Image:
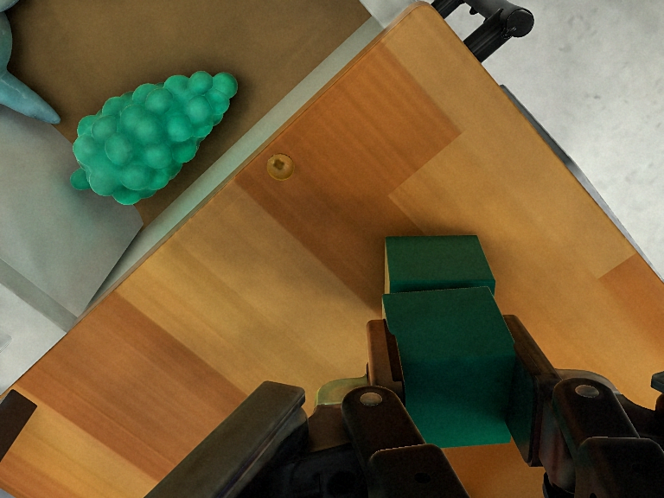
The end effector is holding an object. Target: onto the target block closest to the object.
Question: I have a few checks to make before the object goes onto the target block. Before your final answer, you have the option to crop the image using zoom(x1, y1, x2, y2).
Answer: zoom(320, 200, 560, 440)
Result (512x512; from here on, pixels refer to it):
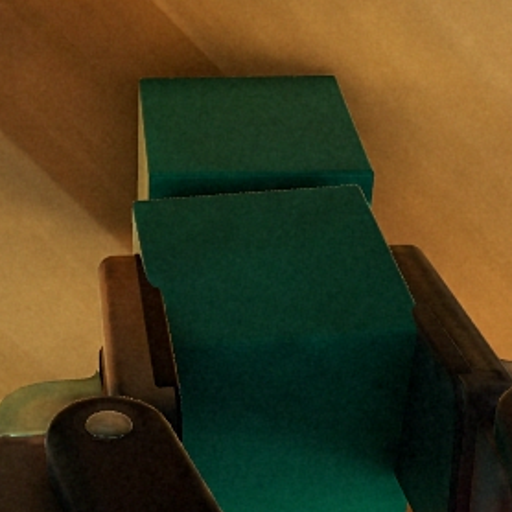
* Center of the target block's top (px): [256, 266]
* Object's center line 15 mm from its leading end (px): [265, 356]
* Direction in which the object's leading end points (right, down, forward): [-0.04, -0.49, 0.87]
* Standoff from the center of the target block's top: 3.6 mm
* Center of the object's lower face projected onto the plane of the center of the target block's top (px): [240, 267]
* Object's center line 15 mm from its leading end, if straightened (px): [257, 352]
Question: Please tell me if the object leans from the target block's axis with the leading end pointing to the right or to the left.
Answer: Left
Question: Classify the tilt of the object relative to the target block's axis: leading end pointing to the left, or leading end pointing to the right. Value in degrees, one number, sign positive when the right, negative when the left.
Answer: -3.5
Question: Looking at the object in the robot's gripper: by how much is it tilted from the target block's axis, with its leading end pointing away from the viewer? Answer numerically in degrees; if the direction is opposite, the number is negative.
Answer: -3.4
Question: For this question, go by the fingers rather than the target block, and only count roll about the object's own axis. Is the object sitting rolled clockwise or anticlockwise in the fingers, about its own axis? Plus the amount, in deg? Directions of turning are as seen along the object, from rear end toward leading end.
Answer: 2.1 degrees anticlockwise
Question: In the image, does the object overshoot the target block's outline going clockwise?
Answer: No.
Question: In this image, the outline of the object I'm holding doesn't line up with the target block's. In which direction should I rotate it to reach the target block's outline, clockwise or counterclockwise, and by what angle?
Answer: Clockwise, 2.1°.
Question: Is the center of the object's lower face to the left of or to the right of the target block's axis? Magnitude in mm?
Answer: 2.1 mm left
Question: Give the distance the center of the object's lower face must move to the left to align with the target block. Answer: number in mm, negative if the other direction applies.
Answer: -2.1
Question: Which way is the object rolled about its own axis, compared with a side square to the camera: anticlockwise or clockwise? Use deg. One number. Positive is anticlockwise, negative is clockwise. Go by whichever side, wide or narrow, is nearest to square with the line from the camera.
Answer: -14.6
